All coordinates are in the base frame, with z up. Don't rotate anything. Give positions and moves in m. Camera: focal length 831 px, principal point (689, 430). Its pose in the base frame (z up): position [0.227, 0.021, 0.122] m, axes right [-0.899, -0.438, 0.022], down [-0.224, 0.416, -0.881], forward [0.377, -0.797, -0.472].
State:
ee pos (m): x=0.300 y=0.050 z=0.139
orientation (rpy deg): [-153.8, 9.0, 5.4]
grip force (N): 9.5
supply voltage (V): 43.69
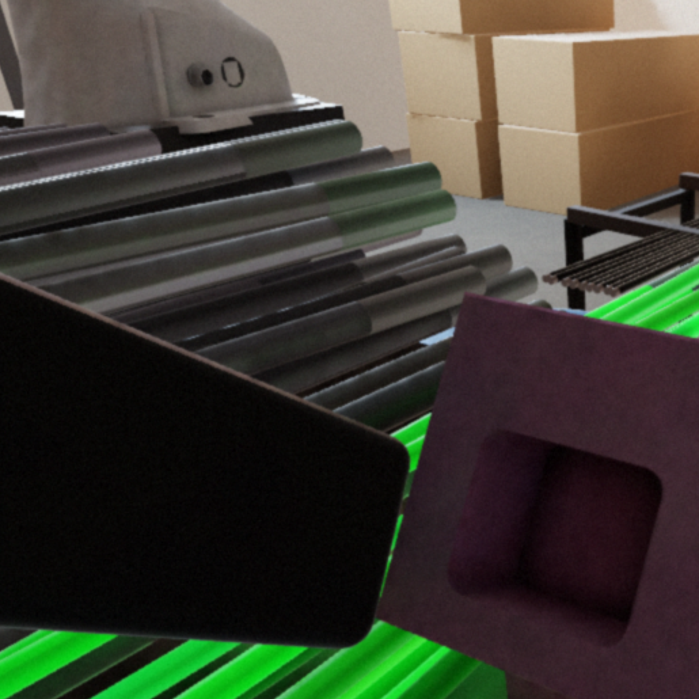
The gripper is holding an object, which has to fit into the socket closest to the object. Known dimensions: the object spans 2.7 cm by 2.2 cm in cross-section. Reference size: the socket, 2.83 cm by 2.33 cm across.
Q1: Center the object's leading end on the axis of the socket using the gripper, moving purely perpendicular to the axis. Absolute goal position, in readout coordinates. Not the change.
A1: x=0.285 y=0.047 z=0.143
